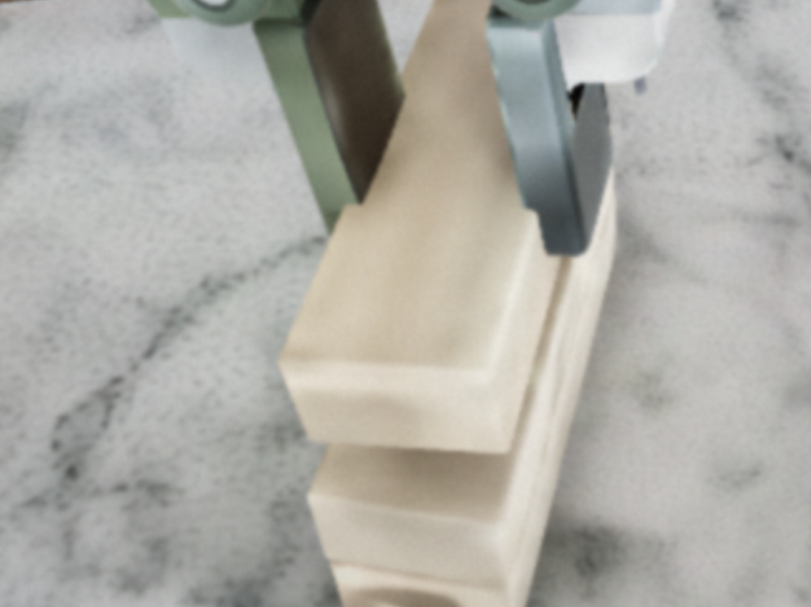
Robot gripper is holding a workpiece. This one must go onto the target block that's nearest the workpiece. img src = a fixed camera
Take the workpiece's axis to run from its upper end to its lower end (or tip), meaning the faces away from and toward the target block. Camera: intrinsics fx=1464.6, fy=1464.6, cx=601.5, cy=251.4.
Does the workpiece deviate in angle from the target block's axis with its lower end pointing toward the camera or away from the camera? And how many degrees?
toward, 4 deg
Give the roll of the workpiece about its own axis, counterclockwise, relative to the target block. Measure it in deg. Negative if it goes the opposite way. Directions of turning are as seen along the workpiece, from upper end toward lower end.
+1
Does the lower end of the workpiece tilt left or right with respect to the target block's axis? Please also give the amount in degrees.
right, 5 deg
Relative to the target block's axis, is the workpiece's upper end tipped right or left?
left
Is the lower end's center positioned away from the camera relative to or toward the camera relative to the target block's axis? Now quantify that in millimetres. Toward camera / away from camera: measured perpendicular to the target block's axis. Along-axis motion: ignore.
away, 0.5 mm
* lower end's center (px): (479, 230)
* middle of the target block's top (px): (476, 288)
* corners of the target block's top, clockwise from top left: (456, 101), (615, 119), (501, 531), (301, 500)
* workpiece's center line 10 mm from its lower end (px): (466, 174)
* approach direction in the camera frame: [0.02, 0.68, 0.73]
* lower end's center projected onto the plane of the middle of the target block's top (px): (486, 284)
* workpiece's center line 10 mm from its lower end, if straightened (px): (473, 177)
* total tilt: 7 deg
